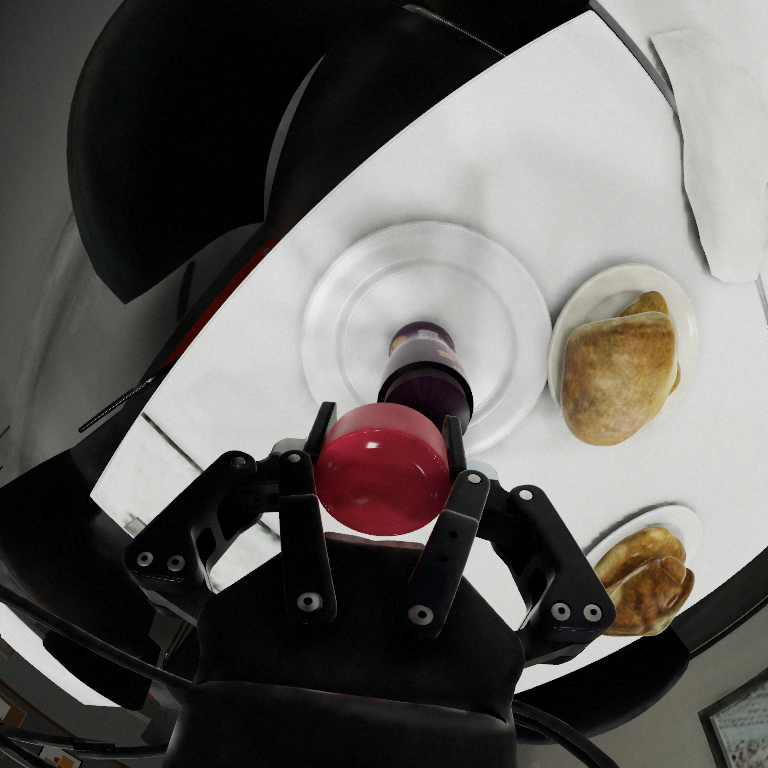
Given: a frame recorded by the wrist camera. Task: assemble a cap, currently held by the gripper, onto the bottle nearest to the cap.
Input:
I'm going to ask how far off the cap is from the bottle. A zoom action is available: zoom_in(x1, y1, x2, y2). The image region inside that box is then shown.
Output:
zoom_in(240, 300, 510, 570)
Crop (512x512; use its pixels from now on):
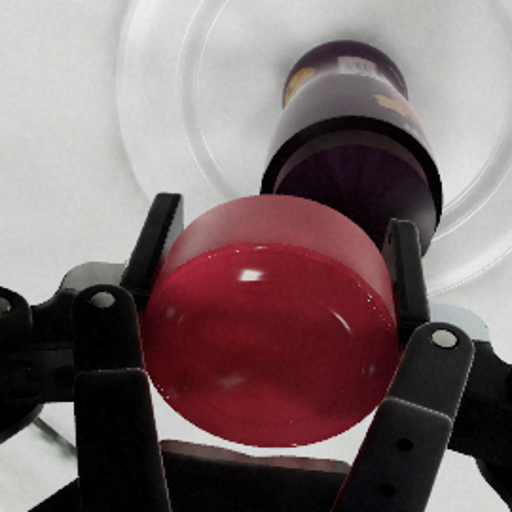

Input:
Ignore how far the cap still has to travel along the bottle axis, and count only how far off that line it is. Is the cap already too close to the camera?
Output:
No

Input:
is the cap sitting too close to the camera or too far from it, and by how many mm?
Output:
too far from the camera, 3 mm

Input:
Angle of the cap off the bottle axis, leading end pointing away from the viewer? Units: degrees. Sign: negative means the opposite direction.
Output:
0

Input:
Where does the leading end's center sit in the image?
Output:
(275, 298)

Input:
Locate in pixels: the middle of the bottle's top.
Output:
(352, 223)

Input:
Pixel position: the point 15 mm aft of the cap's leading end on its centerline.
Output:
(269, 339)

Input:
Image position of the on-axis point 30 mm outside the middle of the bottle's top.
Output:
(356, 285)

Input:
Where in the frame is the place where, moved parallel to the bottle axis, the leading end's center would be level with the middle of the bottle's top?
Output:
(284, 231)

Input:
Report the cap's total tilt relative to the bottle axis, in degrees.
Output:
0
